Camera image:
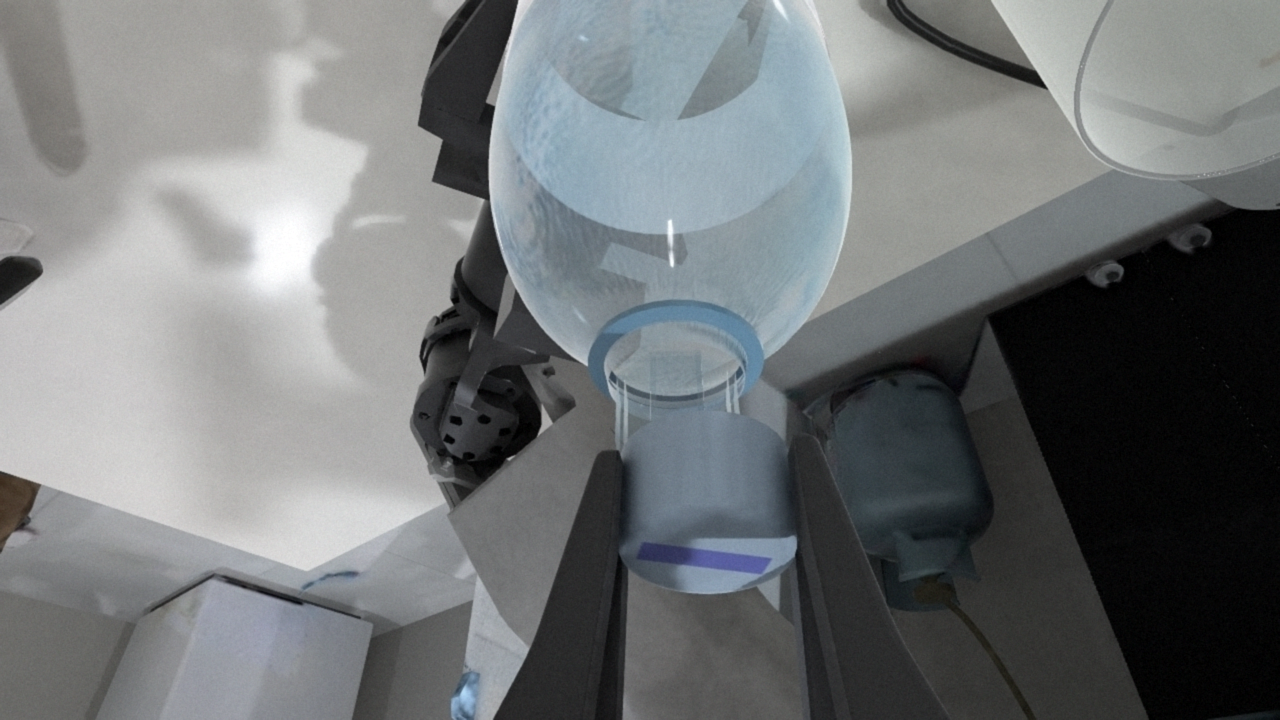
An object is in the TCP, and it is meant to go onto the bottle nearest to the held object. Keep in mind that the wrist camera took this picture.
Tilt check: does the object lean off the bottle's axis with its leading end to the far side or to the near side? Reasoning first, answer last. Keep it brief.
If it were straight, the object would be seen about 59° from end-on
It's seen about 55° from end-on
Its rear end leans 59 - 55 = 4° to the near side, so its leading end points to the far side
Final answer: far side
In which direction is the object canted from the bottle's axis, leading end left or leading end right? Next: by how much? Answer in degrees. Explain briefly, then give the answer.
Leading end at [703, 463]
10 mm back along its center line: [705, 514]
If it were straight, that would be at [707, 517]
The difference has a component of 1.5 px left
At about 6.23 px/mm, that's 1.5 / 6.23 = 0.2 mm
Its rear end leans asin(0.2 / 10) = 1° that way, so its leading end points right
Final answer: right, 1°
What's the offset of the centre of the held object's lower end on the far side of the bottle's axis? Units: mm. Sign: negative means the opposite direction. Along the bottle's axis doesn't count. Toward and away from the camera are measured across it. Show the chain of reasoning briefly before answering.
Leading end at [703, 463], bottle at [678, 452]
Gap along the axis ≈ 2.0 mm
Pushed straight on, it lands at [703, 453]
Its miss has a component of 2.0 px to the far side
Scale that way ≈ 3.07 px/mm
Offset = 2.0 / 3.07 = 0.7 mm
Final answer: 0.7
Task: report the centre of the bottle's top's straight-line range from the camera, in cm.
12.5 cm
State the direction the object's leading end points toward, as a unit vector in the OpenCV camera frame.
[0.03, -0.73, 0.68]
